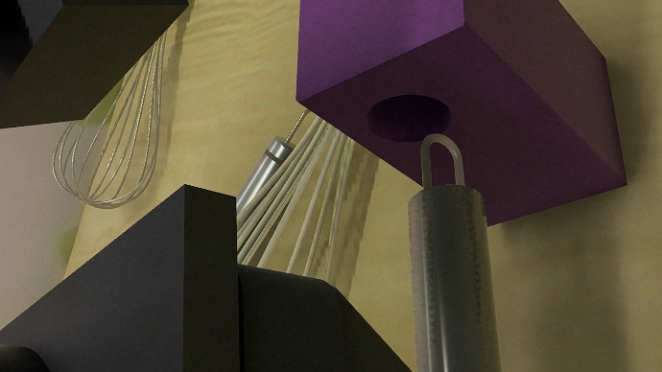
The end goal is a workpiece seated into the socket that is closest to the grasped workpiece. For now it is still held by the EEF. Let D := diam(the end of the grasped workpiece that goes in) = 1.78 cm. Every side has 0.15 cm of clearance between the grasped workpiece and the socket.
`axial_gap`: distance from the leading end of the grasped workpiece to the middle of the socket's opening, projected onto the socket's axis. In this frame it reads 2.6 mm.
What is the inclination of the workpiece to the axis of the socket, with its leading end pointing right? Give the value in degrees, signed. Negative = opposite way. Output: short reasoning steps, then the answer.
Leading end at [440, 135]
50 mm back along its center line: [455, 331]
If it were straight, that would be at [450, 332]
The difference has a component of 4.9 px right
At about 4.7 px/mm, that's 4.9 / 4.7 = 1.0 mm
Its tail end leans asin(1.0 / 50) = 1° that way, so its leading end points left
=> -1

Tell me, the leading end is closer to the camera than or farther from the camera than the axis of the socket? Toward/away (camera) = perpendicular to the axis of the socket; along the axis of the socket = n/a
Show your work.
Leading end at [440, 135], socket at [408, 119]
Gap along the axis ≈ 2.6 mm
Pushed straight in, it lands at [439, 125]
Its miss has a component of 7.9 px farther from the camera
Scale that way ≈ 2.24 px/mm
Offset = 7.9 / 2.24 = 3.5 mm
=> Farther
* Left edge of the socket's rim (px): [365, 121]
